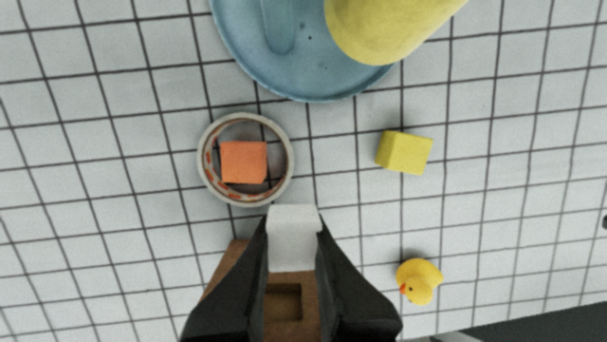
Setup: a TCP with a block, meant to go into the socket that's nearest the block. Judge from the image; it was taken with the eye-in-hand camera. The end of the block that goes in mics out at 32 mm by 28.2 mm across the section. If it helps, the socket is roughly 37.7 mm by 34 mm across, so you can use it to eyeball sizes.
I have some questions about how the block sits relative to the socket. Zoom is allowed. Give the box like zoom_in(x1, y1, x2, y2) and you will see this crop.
zoom_in(200, 142, 400, 342)
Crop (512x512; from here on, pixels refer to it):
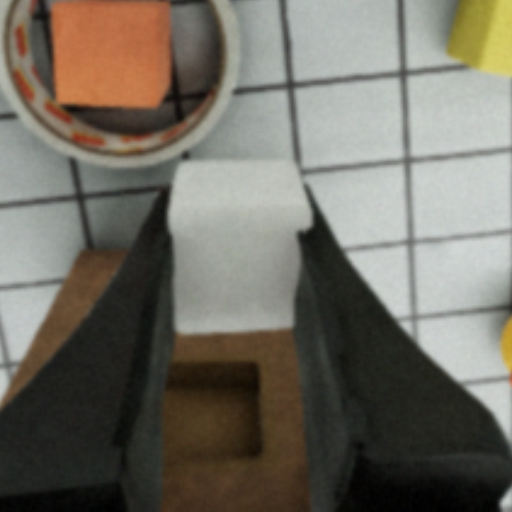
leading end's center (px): [239, 295]
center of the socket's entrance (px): [195, 405]
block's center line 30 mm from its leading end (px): [238, 191]
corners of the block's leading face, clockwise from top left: [183, 264], [292, 260], [306, 332], [173, 339]
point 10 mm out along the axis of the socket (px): [194, 375]
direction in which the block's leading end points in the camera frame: [-0.01, 0.96, 0.28]
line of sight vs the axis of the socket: 45°
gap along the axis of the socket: 3.89 cm
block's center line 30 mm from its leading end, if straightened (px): [239, 188]

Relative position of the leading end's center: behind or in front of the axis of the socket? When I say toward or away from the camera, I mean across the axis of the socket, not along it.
in front

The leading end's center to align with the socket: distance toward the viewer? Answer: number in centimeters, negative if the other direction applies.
-0.59

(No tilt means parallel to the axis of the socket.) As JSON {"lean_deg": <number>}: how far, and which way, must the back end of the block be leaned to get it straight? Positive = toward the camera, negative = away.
{"lean_deg": -4}

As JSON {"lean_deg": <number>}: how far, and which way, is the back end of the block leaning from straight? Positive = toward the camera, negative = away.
{"lean_deg": 4}

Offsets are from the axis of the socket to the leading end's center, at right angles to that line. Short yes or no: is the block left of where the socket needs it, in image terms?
No

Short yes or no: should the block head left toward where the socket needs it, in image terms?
Yes

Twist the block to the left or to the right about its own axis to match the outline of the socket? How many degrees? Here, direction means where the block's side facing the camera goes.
left, 1°

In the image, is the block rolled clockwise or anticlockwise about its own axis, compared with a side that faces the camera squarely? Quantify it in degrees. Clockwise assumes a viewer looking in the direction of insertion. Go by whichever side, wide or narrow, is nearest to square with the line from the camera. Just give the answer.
anticlockwise, 1°
